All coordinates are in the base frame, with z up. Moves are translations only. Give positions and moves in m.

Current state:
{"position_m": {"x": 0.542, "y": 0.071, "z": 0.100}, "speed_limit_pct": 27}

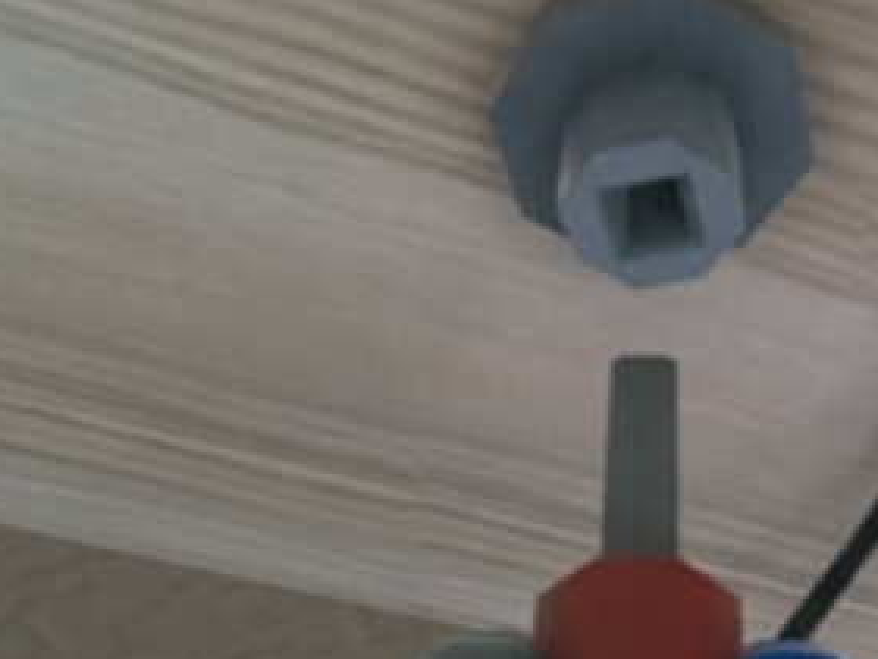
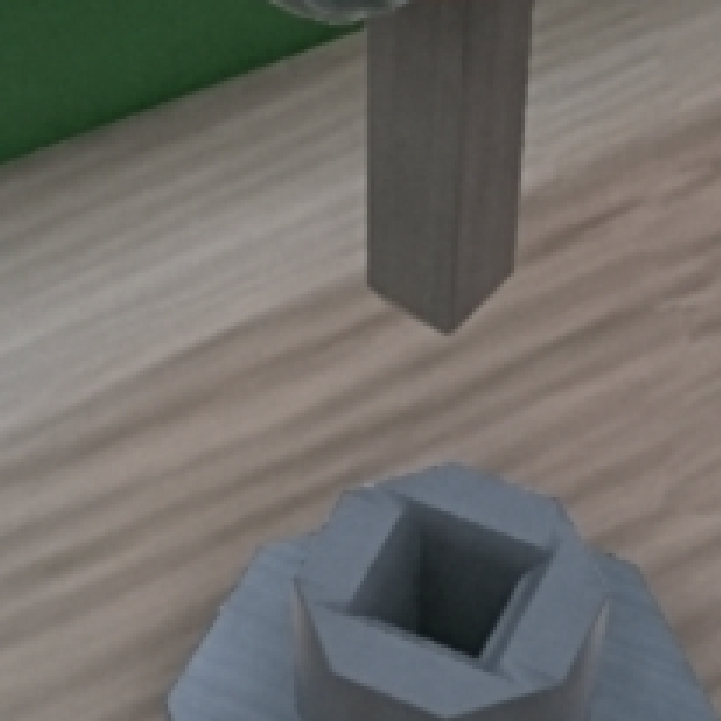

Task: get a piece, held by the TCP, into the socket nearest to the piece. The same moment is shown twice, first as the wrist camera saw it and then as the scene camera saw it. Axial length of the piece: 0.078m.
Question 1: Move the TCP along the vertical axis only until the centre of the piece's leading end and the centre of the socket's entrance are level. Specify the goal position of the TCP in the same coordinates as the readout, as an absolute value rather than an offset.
{"x": 0.542, "y": 0.071, "z": 0.067}
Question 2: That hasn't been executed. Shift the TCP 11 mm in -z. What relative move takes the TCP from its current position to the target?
{"x": 0.000, "y": 0.000, "z": -0.011}
